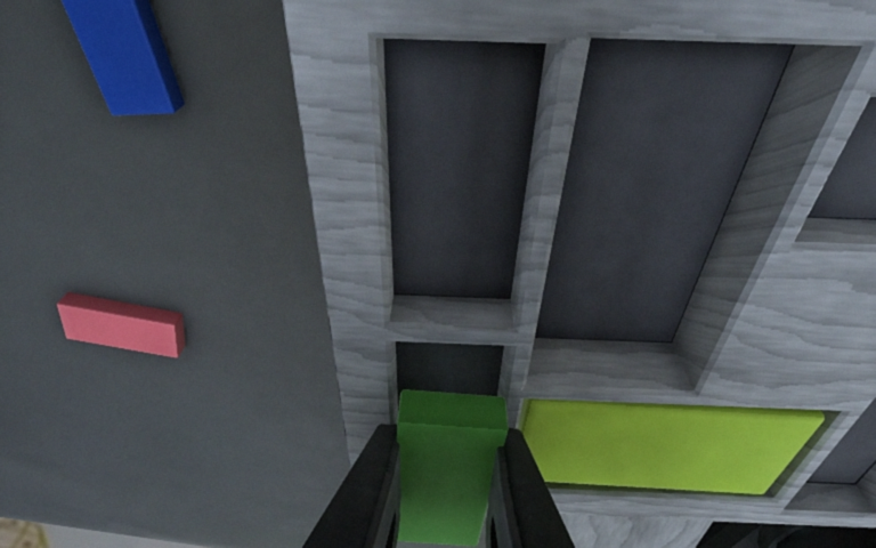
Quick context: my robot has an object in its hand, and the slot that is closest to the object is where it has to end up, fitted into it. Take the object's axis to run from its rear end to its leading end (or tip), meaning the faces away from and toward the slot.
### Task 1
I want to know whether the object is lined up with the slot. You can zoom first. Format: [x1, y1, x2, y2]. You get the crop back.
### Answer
[260, 228, 580, 548]
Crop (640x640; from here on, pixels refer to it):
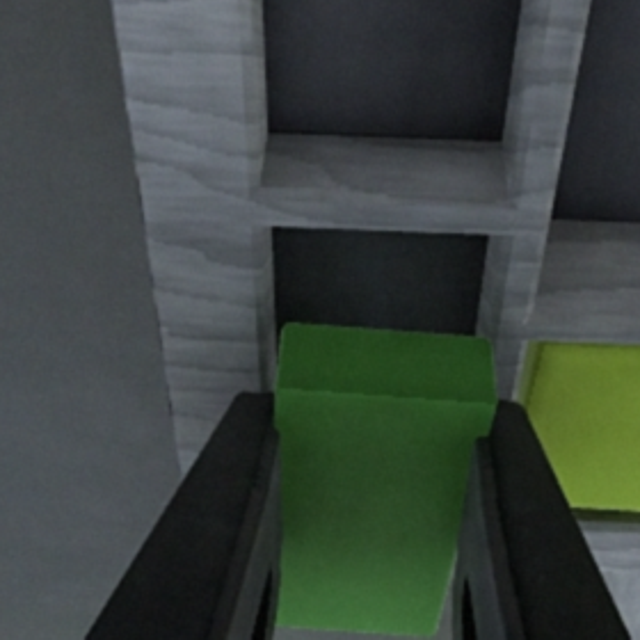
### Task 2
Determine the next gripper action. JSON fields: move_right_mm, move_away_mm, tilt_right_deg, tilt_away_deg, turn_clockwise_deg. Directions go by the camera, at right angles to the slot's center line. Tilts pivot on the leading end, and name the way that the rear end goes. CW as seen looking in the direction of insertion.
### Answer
{"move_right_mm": 0.4, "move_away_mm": -7.1, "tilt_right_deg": 0, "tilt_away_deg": 0, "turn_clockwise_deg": -3}
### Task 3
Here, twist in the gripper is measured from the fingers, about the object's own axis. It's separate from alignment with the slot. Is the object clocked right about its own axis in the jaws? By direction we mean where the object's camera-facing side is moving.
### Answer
yes
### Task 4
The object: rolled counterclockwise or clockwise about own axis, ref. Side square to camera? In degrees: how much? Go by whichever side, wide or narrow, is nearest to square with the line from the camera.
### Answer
clockwise, 4.0 degrees
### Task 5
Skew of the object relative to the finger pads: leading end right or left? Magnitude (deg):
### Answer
left, 1.6 degrees
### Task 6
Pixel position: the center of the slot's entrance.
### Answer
(373, 396)
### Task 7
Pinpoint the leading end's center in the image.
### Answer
(368, 461)
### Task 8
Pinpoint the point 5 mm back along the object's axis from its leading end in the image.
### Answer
(367, 506)
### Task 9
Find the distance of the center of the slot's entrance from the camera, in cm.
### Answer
10.9 cm
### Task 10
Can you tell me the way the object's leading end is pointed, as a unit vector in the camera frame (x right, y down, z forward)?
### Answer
[0.03, -0.61, 0.79]
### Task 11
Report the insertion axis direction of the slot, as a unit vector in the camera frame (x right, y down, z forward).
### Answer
[0.03, -0.61, 0.79]
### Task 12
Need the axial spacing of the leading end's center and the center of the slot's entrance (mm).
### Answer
2.7 mm
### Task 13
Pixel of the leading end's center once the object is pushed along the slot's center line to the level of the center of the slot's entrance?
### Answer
(368, 438)
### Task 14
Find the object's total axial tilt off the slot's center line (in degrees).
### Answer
0.4 degrees
